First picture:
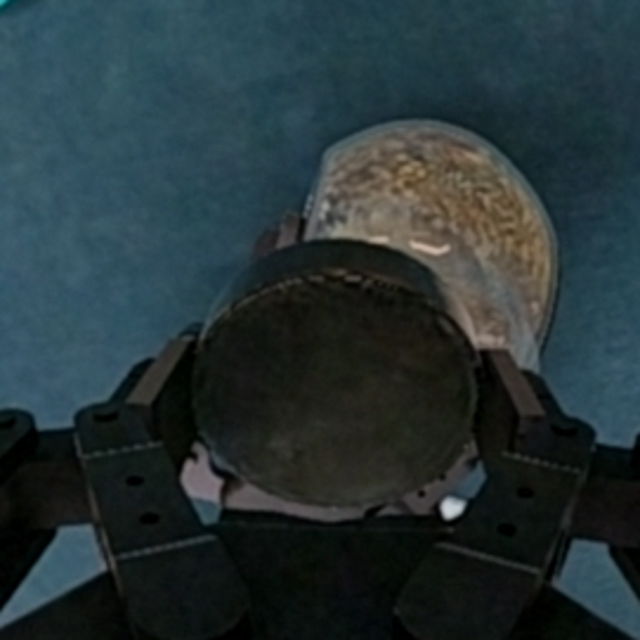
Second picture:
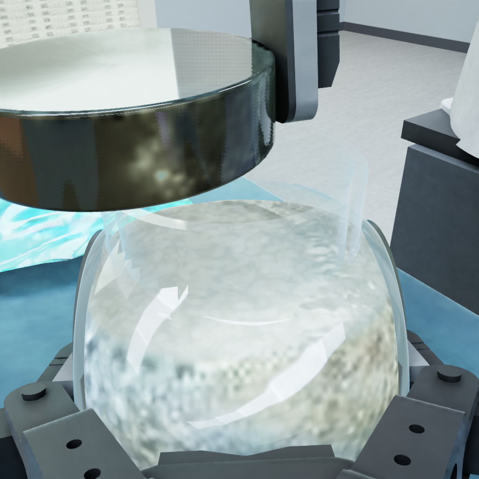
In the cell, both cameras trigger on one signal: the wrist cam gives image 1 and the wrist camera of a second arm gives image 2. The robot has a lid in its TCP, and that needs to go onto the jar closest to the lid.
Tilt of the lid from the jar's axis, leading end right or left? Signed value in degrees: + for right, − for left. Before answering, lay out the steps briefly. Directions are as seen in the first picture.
Leading end at [338, 363]
10 mm back along its center line: [337, 388]
If it were straight, that would be at [338, 388]
The difference has a component of 0.6 px left
At about 4.45 px/mm, that's 0.6 / 4.45 = 0.1 mm
Its rear end leans asin(0.1 / 10) = 1° that way, so its leading end points right
=> 1
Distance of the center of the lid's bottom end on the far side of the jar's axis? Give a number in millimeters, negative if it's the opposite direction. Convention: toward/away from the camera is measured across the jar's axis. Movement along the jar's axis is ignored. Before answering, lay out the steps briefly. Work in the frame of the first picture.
The first picture: leading end at [338, 363], jar at [422, 383]
The second picture: leading end at [129, 139], jar at [231, 161]
Let g be the gap along the axis, d the offset away from the first picture's camera, and s the offset to the right in the first picture
s ≈ -20.0 mm
In the first picture it looks -7.7 mm out along the axis: 0.59 g + 0.8 d + 0.08 s = -7.7
In the second picture it looks 5.4 mm out along the axis: 0.91 g - 0.38 d + 0.15 s = 5.4
Solving: g = 4.6 mm, d = -11.0 mm
=> -11.0
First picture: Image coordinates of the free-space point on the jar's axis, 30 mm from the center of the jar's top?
[435, 463]
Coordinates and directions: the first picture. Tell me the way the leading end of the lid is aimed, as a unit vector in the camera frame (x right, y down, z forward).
[-0.01, -0.47, 0.88]
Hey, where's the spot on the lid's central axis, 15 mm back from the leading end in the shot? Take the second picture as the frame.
[118, 70]
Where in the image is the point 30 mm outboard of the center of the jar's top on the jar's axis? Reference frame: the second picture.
[227, 15]
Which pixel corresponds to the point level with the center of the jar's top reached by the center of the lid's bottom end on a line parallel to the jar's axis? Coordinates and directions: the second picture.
[132, 159]
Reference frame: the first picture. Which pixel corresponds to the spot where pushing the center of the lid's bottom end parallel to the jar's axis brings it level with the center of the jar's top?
[339, 352]
